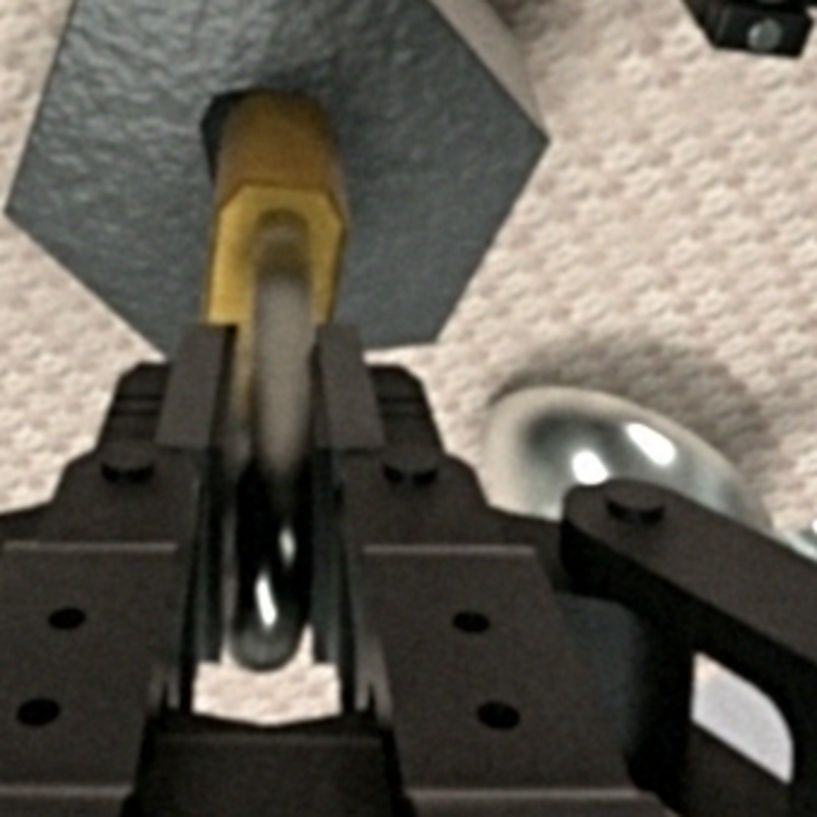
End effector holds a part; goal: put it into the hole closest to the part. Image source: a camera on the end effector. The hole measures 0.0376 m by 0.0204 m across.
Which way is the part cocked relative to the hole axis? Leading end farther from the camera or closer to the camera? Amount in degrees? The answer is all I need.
8 degrees farther
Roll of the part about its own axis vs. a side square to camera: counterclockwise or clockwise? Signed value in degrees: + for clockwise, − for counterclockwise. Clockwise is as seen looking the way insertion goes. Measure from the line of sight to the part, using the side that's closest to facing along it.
7
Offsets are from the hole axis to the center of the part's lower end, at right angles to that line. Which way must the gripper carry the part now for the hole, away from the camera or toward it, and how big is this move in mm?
Away from the camera, 3.1 mm.
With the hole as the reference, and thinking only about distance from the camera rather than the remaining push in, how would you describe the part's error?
Closer to the camera than the target
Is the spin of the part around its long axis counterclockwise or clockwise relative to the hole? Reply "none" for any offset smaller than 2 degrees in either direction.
Clockwise
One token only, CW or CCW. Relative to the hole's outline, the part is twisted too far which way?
CW
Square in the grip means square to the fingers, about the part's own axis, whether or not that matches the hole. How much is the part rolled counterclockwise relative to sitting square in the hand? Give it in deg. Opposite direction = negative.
-7
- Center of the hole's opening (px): (271, 180)
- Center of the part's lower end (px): (271, 193)
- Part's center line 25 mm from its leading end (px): (271, 272)
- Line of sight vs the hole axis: 35 degrees
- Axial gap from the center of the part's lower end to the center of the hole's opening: 8.1 mm
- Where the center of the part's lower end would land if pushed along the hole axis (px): (272, 165)
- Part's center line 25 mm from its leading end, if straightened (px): (268, 292)
